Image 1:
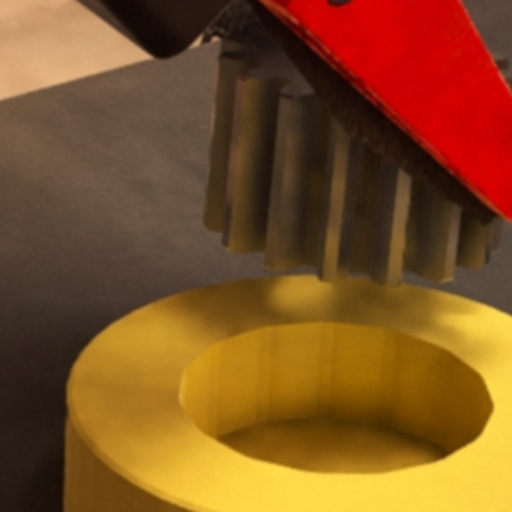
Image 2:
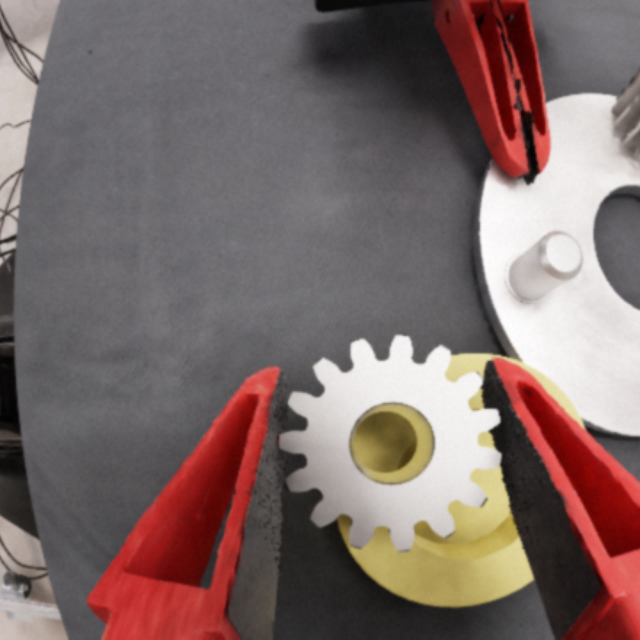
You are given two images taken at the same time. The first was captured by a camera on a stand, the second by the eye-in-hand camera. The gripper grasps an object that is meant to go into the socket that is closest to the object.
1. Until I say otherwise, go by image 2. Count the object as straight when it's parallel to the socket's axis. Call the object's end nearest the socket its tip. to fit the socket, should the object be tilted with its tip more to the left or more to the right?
left
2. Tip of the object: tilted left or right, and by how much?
Right by 4°
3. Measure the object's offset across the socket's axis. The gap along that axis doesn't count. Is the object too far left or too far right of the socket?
left
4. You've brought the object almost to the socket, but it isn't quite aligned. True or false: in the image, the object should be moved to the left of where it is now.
False
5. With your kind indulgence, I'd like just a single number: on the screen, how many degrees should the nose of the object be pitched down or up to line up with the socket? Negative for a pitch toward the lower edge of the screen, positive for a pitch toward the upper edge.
+5°
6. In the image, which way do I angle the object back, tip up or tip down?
Tip up
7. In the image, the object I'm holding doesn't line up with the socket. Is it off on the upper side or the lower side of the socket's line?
upper
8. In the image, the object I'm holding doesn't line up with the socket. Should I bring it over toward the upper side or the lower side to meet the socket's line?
lower
